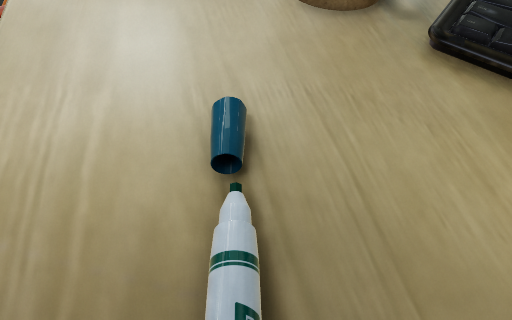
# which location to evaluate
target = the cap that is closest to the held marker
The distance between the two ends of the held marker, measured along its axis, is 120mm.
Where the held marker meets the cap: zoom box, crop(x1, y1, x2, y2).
crop(160, 110, 290, 240)
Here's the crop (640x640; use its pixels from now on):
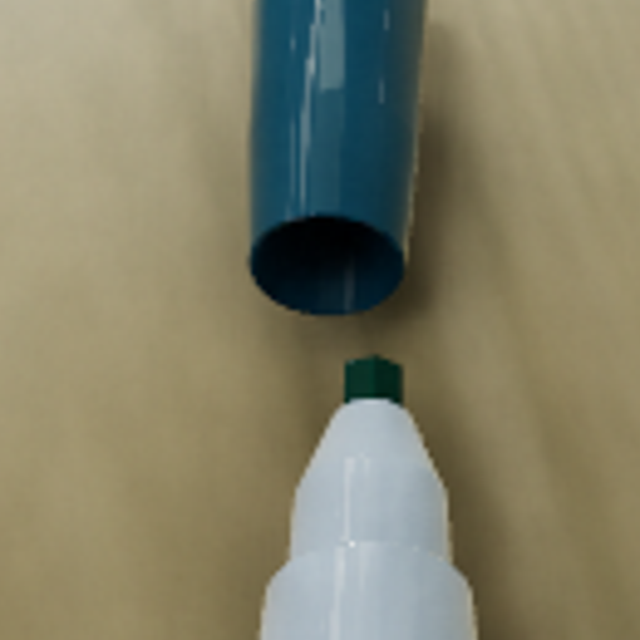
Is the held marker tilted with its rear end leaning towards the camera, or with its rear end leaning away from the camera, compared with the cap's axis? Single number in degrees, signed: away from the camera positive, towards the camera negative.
-2
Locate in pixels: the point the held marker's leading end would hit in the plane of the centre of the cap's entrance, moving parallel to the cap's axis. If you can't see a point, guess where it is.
(370, 266)
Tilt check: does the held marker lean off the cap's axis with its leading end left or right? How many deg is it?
0 deg
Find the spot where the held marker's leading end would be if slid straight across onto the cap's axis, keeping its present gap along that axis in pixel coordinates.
(322, 359)
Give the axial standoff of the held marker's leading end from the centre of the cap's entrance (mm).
10.3
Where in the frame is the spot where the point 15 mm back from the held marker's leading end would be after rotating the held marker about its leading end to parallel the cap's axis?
(363, 506)
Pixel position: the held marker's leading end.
(367, 358)
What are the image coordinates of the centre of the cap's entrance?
(327, 266)
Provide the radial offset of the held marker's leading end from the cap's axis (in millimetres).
3.8
